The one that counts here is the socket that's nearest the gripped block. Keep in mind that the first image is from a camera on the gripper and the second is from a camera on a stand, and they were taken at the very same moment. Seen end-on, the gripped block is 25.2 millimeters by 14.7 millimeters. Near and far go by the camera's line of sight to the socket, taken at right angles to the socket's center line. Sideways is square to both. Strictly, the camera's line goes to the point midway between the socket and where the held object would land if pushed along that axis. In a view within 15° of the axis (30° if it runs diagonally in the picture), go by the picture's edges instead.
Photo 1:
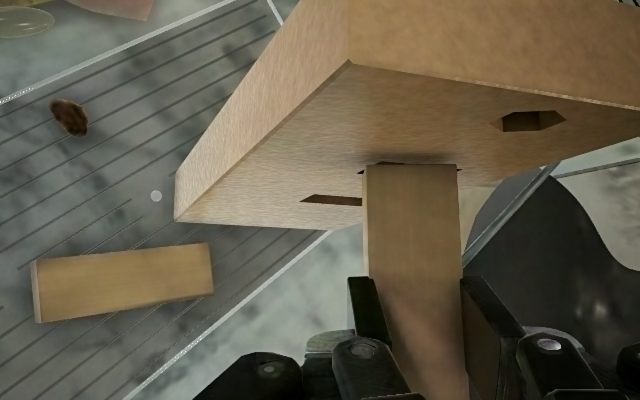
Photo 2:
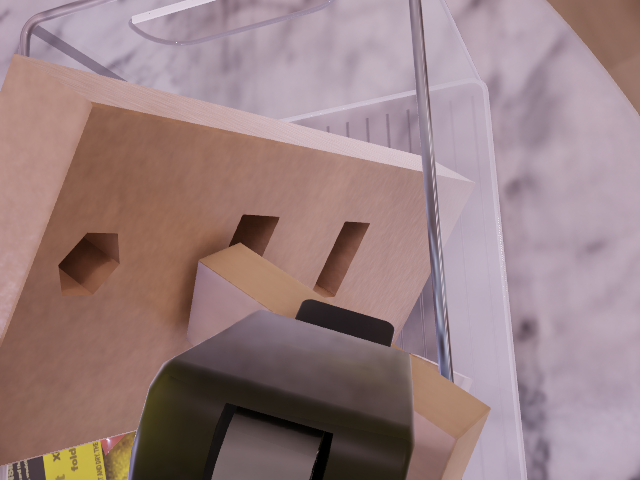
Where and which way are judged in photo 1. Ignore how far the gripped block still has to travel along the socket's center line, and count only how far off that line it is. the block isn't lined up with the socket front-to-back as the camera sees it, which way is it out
forward, toward the camera
